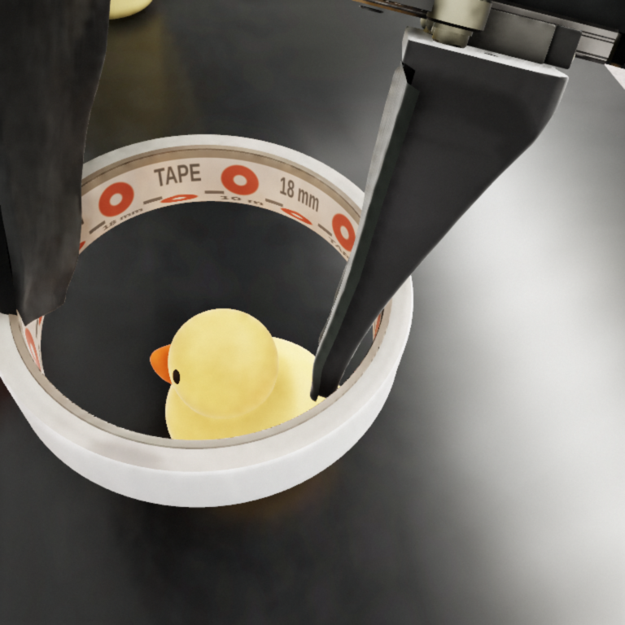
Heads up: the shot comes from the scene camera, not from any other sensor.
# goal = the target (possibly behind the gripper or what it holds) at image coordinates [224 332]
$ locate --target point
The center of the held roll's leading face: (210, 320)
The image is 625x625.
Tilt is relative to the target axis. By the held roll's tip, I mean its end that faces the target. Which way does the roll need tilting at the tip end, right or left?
Left
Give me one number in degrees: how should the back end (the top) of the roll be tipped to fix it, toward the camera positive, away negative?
-3°
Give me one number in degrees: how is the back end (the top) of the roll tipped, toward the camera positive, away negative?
+3°
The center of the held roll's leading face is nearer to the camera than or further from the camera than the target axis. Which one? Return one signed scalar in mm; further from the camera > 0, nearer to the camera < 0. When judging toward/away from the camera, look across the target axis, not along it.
-1.2
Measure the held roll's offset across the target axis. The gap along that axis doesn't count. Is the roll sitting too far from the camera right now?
No
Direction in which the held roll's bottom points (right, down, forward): [-0.07, 0.58, 0.81]
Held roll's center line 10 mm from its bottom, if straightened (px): (209, 292)
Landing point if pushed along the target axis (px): (210, 336)
